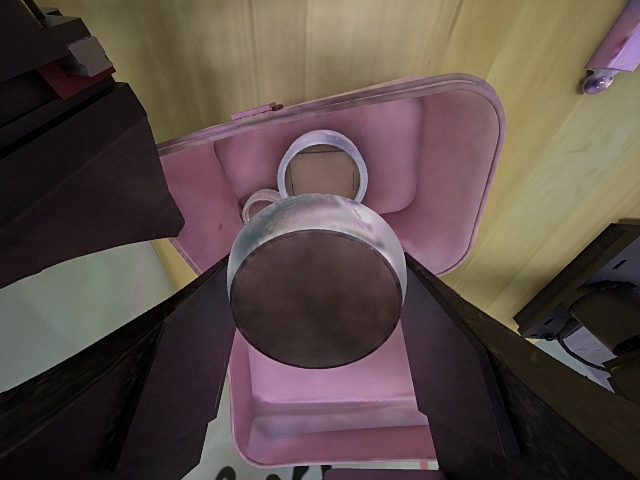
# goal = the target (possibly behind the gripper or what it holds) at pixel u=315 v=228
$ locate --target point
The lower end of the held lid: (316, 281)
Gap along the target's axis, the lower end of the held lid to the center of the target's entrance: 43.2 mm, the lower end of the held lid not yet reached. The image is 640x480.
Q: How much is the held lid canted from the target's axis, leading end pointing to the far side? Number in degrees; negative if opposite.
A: 14.1

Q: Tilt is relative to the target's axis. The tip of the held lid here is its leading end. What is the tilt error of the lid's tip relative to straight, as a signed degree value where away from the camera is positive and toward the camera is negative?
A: +14.1°

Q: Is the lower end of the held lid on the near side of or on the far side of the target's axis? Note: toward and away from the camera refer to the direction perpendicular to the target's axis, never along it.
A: Near side

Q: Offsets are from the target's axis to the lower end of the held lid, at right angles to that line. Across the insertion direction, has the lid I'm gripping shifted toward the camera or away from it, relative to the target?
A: It has shifted toward the camera.

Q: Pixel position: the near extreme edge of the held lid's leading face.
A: (322, 193)

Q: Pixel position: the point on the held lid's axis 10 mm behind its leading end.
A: (316, 296)

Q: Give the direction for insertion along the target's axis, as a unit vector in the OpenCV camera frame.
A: [0.02, -0.60, 0.80]

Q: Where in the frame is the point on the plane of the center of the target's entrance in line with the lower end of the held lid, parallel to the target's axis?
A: (319, 226)

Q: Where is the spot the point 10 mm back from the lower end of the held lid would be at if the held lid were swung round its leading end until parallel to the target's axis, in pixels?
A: (316, 301)
